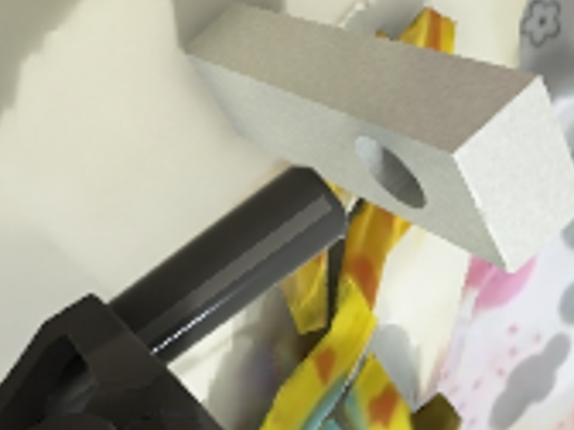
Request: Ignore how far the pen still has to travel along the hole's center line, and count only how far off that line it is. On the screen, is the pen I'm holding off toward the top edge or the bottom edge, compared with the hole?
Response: top
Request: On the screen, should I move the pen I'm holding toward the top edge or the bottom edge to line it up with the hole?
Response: bottom
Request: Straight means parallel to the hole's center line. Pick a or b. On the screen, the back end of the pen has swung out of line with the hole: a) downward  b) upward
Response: b
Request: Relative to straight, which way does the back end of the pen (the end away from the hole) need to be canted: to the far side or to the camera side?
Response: Camera side
